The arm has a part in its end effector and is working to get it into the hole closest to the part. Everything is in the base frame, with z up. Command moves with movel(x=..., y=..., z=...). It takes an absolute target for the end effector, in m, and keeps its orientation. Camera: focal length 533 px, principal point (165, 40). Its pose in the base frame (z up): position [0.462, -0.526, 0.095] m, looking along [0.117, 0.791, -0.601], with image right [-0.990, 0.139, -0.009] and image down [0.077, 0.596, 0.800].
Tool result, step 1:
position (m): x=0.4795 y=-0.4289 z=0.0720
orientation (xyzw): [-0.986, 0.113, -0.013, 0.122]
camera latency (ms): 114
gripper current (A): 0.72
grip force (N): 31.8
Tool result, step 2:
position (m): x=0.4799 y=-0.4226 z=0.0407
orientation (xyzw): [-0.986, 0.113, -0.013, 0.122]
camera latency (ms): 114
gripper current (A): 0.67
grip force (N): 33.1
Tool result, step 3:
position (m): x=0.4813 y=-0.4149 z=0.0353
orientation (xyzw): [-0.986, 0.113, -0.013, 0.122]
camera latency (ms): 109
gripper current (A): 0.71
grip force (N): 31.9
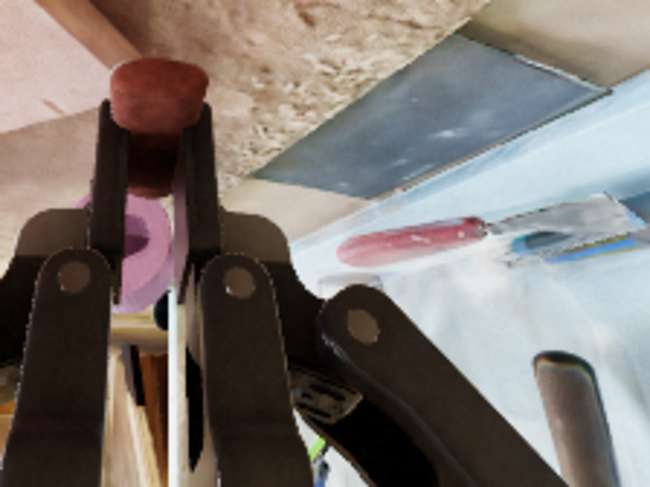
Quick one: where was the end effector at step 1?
x=0.4795 y=-0.4289 z=0.0720
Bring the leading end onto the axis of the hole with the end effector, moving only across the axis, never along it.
movel(x=0.4978, y=-0.4162, z=0.0316)
